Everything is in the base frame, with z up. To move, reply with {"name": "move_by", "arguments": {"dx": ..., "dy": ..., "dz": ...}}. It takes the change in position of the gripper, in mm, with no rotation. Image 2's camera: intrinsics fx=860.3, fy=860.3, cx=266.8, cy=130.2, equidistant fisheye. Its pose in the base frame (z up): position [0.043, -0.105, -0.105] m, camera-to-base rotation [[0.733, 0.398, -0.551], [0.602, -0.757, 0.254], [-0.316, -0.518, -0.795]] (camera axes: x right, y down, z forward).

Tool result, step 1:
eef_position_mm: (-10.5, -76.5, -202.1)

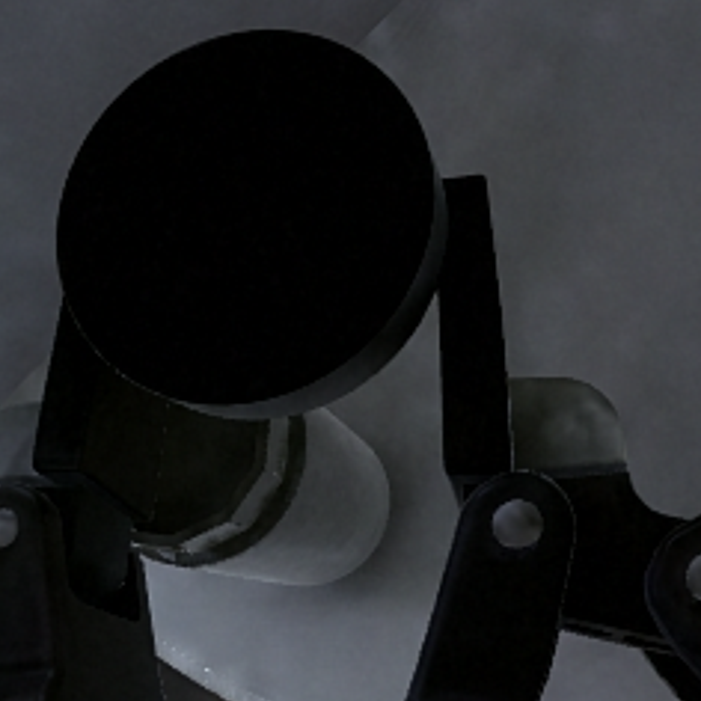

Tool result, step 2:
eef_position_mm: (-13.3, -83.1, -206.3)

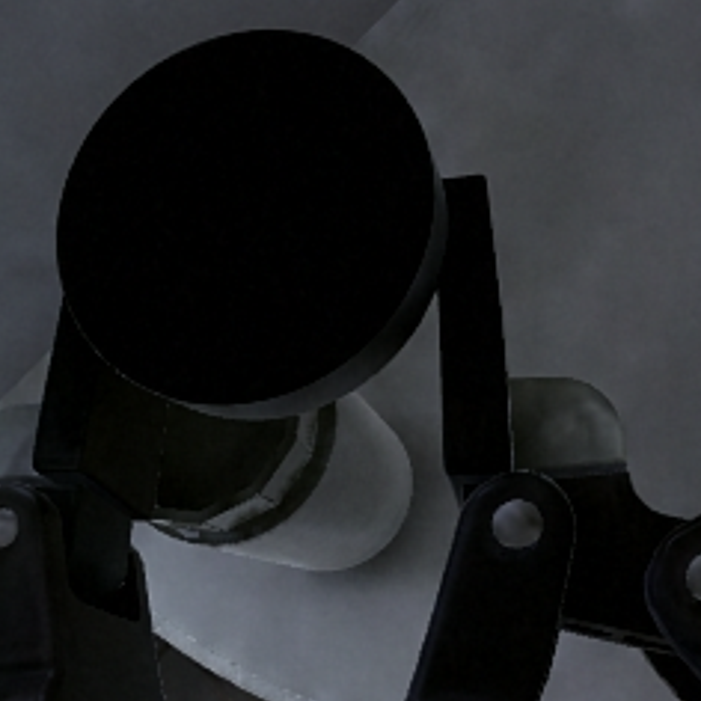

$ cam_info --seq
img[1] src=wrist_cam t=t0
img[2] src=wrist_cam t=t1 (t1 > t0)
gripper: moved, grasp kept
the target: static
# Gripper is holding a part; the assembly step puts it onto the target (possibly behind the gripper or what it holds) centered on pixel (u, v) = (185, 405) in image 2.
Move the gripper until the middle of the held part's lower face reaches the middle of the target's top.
{"name": "move_by", "arguments": {"dx": -12.3, "dy": -24.0, "dz": -34.5}}
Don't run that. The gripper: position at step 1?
(-10.5, -76.5, -202.1)
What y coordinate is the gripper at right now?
-83.1
